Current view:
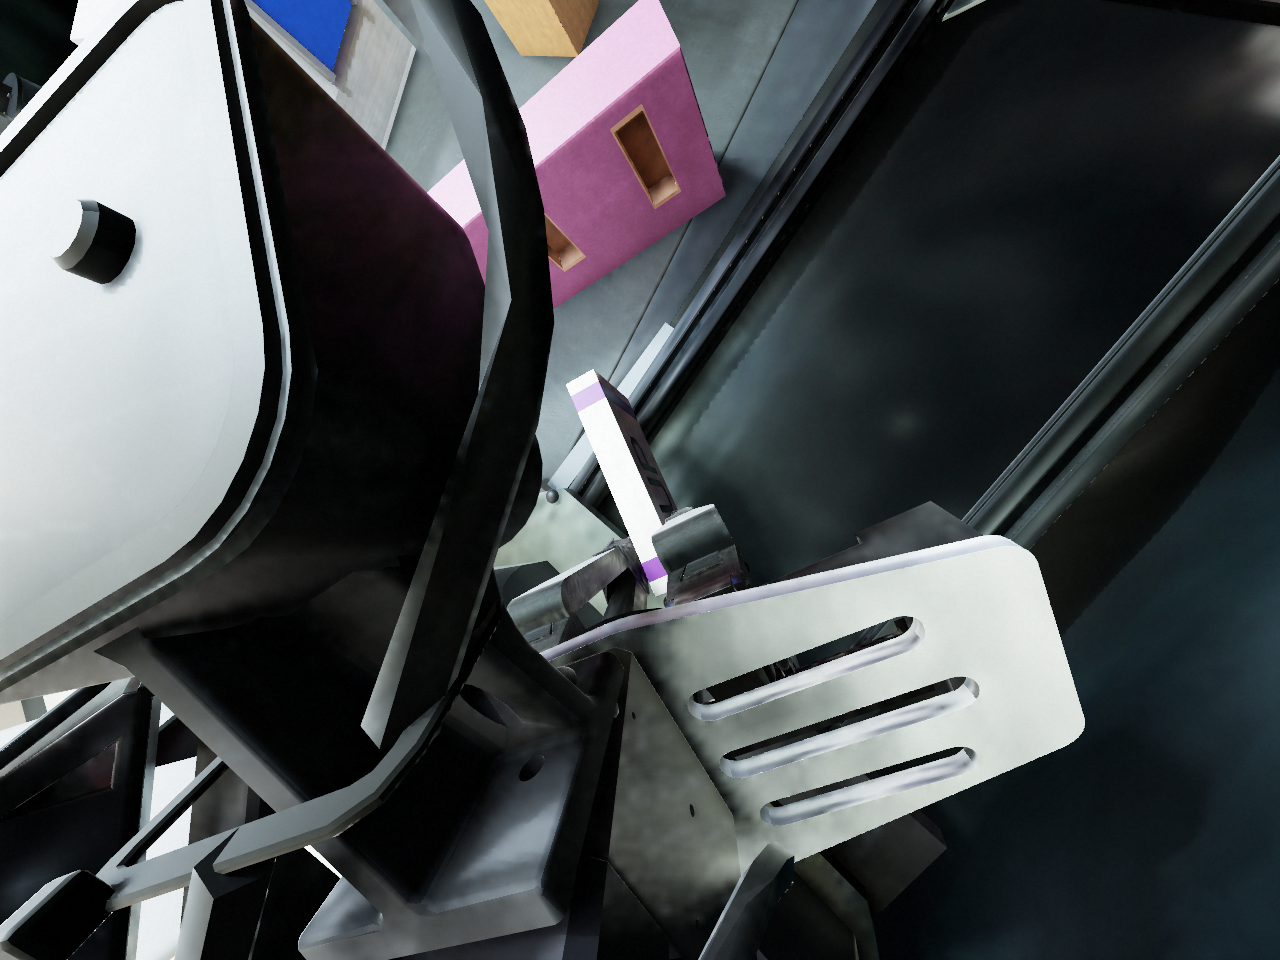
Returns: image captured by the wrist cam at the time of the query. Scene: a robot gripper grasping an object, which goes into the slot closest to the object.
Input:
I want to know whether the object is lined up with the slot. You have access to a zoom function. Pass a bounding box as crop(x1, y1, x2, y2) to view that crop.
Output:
crop(250, 110, 830, 690)
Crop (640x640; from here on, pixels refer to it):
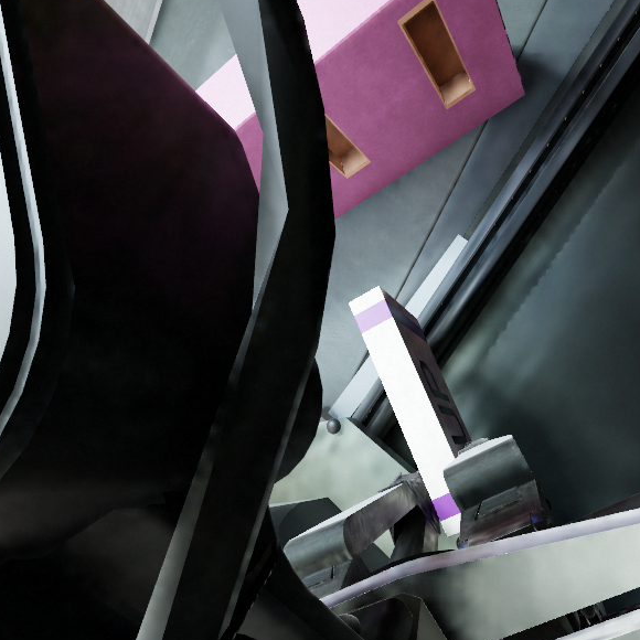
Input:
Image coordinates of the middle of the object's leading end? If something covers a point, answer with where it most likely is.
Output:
(386, 311)
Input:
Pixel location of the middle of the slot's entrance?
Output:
(329, 141)
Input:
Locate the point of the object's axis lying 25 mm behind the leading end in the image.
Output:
(408, 361)
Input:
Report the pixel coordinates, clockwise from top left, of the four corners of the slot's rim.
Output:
(283, 119), (309, 98), (367, 160), (345, 175)
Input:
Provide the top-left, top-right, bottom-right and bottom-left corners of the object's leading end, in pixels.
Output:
(348, 302), (378, 285), (416, 318), (391, 331)
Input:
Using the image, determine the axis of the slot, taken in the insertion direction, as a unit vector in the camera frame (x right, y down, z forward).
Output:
[-0.32, -0.93, 0.20]
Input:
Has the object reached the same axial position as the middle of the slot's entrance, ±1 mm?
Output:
No
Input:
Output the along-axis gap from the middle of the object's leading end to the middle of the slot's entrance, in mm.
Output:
98 mm
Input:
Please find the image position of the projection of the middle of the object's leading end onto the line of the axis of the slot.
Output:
(389, 317)
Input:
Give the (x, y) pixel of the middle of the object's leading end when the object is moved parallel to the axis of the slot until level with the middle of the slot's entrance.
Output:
(324, 129)
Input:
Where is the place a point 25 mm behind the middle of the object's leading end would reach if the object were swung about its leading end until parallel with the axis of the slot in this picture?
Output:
(403, 363)
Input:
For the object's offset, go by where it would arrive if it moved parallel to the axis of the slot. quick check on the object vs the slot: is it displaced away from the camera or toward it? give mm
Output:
toward the camera, 7 mm
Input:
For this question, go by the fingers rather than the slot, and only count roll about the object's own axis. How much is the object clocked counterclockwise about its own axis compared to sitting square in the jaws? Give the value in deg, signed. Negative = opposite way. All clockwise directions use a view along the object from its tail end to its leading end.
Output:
0
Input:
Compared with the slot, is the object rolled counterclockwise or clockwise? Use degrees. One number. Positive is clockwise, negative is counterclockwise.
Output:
+8
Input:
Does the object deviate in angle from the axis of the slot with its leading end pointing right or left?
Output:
Left
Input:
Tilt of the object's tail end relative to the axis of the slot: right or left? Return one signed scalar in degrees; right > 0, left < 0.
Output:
+5
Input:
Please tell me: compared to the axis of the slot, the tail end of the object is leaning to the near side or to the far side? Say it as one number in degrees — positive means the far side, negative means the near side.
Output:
+1
